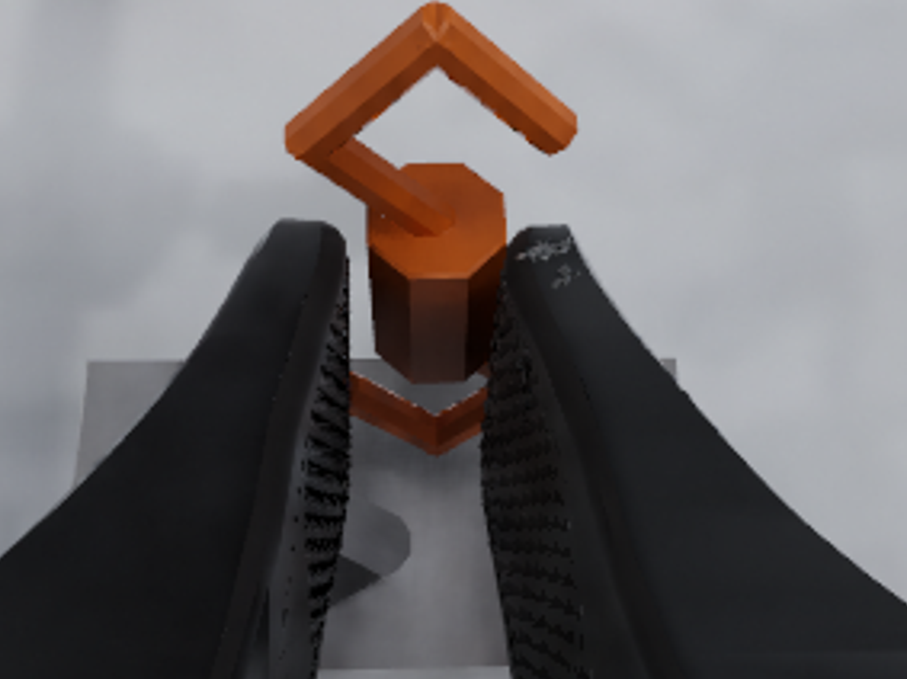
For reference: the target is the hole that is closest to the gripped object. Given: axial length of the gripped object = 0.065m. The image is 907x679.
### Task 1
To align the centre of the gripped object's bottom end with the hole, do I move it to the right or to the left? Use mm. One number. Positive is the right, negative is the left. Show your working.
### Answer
Leading end at (436, 443), hole at (278, 544)
Gap along the axis ≈ 2.4 mm
Pushed straight in, it lands at (436, 452)
Its miss has a component of 169.6 px to the right
Scale that way ≈ 9.86 px/mm
Offset = 169.6 / 9.86 = 17.2 mm
So: -17.2
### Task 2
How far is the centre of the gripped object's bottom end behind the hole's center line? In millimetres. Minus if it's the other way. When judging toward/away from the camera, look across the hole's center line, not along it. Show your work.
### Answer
Leading end at (436, 443), hole at (278, 544)
Gap along the axis ≈ 2.4 mm
Pushed straight in, it lands at (436, 452)
Its miss has a component of 66.8 px away from the viewer
Scale that way ≈ 9.18 px/mm
Offset = 66.8 / 9.18 = 7.3 mm
So: 7.3
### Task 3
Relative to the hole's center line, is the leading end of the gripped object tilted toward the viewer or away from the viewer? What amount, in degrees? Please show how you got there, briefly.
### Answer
If it were straight, the gripped object would be seen about 22° from end-on
It's seen about 25° from end-on
Its tail end leans 25 - 22 = 3° away from the viewer, so its leading end points toward the viewer
So: 3 deg toward
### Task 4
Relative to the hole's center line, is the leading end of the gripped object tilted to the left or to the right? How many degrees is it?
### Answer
1 deg left
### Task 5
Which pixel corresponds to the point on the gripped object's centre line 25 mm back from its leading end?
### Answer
(436, 322)
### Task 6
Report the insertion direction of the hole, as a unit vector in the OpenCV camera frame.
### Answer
[-0.07, 0.45, 0.89]
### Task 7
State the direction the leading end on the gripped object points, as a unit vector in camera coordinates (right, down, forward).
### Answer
[-0.07, 0.50, 0.86]
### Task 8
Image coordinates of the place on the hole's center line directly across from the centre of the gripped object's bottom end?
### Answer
(276, 537)
